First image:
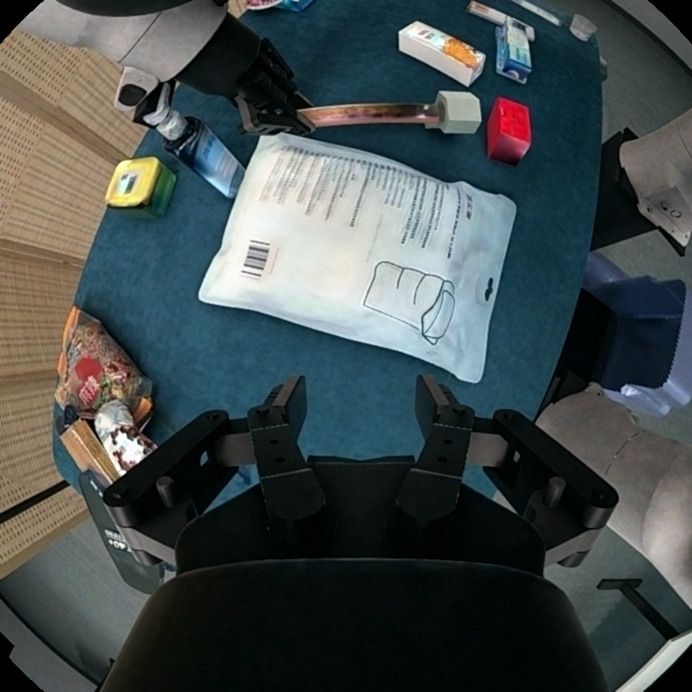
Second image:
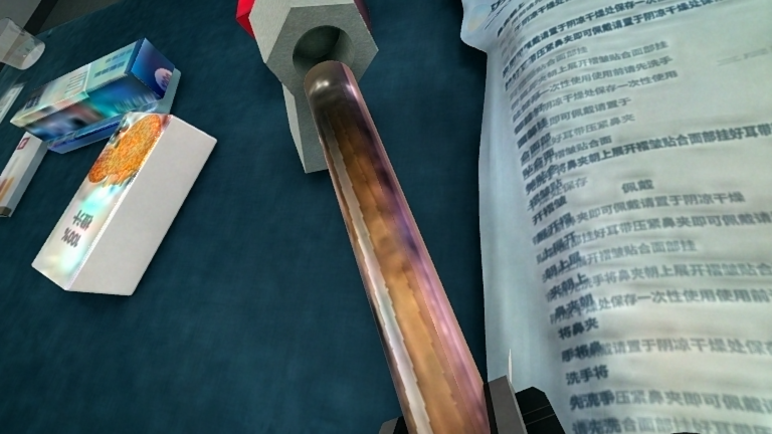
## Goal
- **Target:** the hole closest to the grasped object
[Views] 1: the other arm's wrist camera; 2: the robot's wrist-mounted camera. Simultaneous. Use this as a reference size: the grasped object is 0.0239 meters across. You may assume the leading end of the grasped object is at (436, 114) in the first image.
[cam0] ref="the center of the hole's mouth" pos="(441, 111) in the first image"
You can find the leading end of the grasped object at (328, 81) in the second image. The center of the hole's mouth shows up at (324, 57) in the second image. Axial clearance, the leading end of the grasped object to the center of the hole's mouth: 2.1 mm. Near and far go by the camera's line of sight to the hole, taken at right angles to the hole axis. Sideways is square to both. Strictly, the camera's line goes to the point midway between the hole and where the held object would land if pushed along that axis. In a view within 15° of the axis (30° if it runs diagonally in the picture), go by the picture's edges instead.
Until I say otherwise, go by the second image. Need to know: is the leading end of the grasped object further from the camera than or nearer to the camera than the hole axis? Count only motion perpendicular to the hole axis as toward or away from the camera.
further
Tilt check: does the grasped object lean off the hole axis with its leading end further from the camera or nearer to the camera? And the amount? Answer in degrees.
0°
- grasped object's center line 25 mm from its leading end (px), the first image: (416, 113)
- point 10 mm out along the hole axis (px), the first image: (433, 111)
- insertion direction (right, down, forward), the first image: [0.99, -0.14, -0.04]
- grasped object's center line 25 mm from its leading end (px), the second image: (341, 117)
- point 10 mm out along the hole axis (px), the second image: (330, 69)
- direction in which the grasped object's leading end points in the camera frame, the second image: [-0.30, -0.81, 0.51]
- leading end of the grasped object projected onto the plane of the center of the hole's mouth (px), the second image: (327, 79)
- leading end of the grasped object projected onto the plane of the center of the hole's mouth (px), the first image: (438, 114)
